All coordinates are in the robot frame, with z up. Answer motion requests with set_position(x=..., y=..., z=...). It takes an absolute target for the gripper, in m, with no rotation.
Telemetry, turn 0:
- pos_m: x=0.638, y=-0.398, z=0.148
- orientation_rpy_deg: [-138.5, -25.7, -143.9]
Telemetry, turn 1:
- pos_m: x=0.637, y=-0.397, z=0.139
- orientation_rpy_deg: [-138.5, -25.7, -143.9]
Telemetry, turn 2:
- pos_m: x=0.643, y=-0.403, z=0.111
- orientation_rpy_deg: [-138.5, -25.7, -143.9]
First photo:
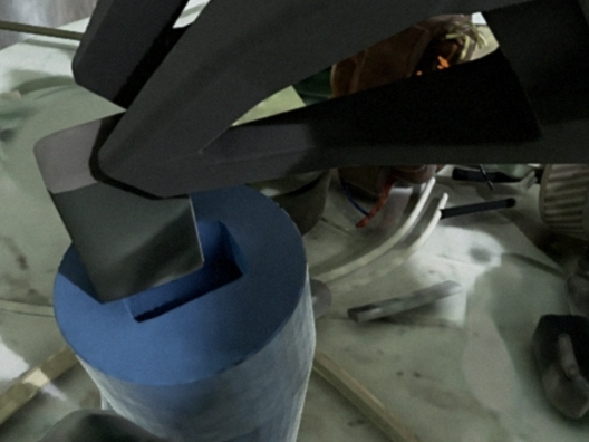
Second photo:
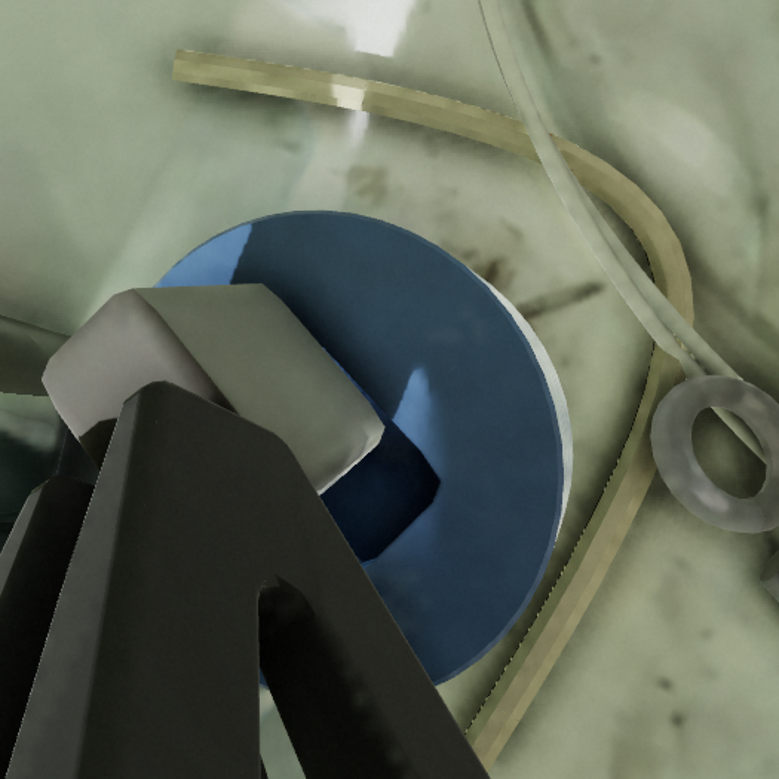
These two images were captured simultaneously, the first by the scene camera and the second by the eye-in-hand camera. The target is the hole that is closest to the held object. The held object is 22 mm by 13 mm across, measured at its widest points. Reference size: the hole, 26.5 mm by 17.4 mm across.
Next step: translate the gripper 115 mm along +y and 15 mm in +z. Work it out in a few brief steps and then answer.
Now at x=0.643, y=-0.403, z=0.111
Move by x=0.000, y=0.115, z=0.015
x: 0.643 + 0.000 = 0.643
y: -0.403 + 0.115 = -0.288
z: 0.111 + 0.015 = 0.126
Answer: set_position(x=0.643, y=-0.288, z=0.126)
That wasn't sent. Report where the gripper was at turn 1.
x=0.637, y=-0.397, z=0.139
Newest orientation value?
[-138.5, -25.7, -143.9]
